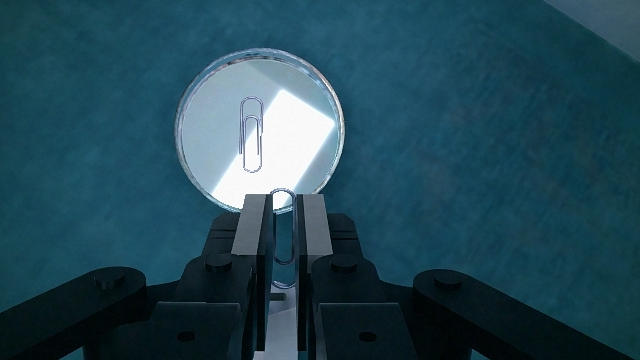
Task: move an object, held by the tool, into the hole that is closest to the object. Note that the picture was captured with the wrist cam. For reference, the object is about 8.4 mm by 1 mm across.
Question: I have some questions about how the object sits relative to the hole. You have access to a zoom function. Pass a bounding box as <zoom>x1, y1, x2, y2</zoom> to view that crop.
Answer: <zoom>200, 170, 370, 340</zoom>
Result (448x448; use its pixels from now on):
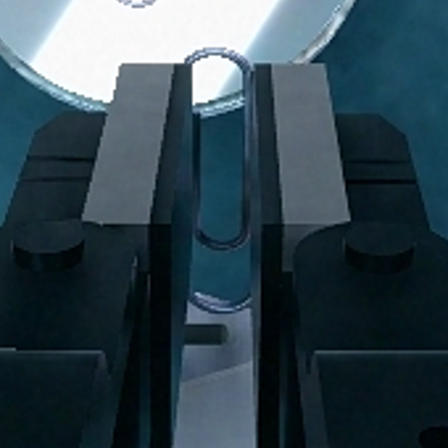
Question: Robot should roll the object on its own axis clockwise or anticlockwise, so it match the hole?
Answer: anticlockwise
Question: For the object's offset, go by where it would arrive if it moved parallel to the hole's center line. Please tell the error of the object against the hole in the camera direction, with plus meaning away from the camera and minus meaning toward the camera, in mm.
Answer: +1.6 mm
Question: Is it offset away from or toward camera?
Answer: Away
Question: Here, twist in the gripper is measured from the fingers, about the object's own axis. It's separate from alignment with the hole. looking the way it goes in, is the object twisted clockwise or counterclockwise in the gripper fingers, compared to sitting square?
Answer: clockwise
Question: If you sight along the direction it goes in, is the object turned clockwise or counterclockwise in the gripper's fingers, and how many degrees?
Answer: Clockwise, 6 degrees
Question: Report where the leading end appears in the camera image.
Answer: [219, 313]
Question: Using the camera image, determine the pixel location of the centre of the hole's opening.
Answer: [170, 333]
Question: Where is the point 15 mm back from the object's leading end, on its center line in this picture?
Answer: [220, 177]
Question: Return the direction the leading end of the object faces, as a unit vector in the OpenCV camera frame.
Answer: [-0.02, 0.94, 0.34]
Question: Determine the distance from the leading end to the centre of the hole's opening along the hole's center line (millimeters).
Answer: 1.3
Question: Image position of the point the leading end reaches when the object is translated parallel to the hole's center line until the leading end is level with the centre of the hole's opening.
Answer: [219, 325]
